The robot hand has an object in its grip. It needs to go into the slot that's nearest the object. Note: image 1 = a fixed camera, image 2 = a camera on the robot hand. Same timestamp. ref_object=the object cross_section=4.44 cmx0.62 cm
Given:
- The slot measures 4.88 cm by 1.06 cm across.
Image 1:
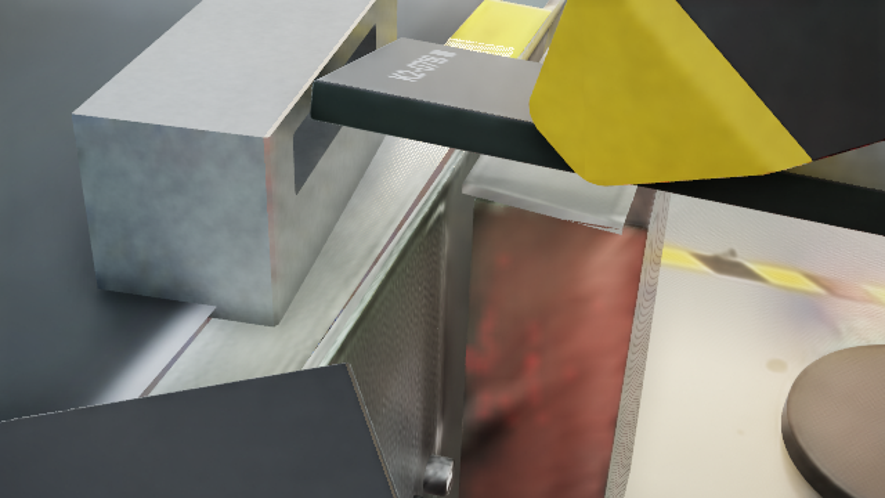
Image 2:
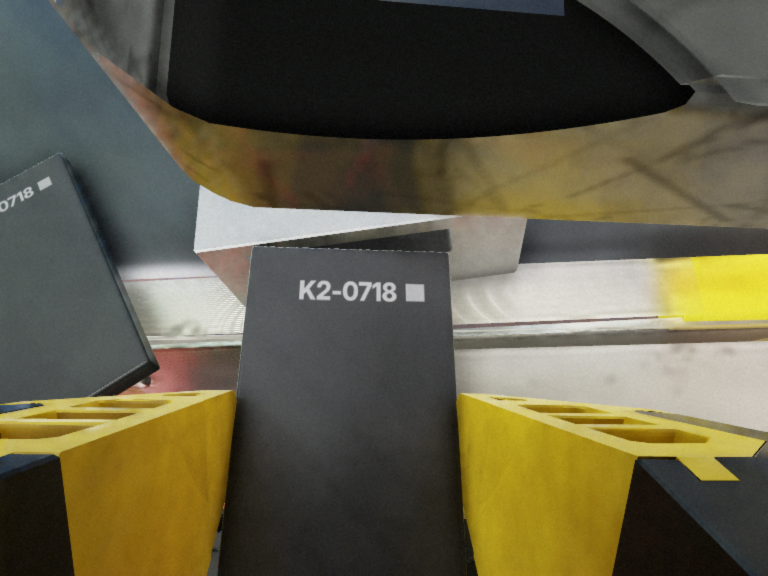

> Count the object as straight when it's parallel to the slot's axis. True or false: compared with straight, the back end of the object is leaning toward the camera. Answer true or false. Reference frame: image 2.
false
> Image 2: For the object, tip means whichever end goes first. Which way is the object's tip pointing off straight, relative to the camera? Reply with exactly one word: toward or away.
toward
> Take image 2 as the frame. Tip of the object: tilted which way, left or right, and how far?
4° to the right
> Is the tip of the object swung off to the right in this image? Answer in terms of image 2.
Yes.
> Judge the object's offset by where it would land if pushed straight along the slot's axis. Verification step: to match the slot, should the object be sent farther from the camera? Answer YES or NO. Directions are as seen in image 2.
YES
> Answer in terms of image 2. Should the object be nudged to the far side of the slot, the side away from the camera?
Yes
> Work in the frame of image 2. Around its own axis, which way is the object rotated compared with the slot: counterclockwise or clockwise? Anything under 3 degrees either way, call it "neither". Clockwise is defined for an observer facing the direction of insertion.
clockwise
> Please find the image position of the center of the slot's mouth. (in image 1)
[339, 101]
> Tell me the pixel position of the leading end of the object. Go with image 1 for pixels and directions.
[358, 73]
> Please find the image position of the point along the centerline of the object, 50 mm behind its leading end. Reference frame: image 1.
[656, 131]
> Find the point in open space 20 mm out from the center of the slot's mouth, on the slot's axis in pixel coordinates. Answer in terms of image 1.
[455, 115]
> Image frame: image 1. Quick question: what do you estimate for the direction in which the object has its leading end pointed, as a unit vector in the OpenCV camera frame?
[-0.96, -0.21, 0.20]
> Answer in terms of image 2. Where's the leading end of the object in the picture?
[351, 254]
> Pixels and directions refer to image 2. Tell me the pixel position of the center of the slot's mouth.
[350, 253]
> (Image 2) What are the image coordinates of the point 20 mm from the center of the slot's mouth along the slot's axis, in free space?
[355, 330]
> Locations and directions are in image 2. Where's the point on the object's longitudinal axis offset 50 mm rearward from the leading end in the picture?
[345, 485]
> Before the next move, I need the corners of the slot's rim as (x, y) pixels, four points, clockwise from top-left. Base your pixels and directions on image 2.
[245, 256], [451, 228], [452, 251], [260, 276]
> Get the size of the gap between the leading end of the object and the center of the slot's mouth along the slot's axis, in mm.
3.1 mm
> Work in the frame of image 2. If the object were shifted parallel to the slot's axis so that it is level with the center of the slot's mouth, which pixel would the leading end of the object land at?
[350, 242]
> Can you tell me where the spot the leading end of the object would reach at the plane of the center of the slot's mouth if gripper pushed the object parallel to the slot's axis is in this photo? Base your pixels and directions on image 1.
[340, 71]
